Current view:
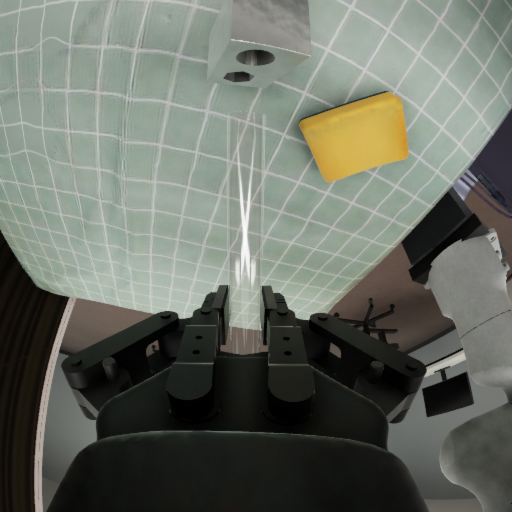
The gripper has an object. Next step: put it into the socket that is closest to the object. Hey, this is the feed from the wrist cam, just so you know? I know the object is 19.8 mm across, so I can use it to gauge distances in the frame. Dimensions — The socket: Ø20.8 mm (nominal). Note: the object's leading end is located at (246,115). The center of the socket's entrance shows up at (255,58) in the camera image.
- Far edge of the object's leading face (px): (246,118)
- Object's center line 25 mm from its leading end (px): (245,160)
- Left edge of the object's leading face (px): (227,115)
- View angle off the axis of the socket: 63 degrees
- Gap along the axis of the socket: 34 mm
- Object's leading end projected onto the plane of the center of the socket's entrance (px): (247,59)
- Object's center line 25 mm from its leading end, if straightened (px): (246,160)
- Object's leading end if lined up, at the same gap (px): (254,114)

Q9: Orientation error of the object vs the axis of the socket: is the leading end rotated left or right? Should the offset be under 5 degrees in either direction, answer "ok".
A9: ok

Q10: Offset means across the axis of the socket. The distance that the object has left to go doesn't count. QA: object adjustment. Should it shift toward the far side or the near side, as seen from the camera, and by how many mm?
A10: Near side, 2 mm

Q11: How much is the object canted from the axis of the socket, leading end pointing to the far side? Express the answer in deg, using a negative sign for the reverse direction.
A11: -1
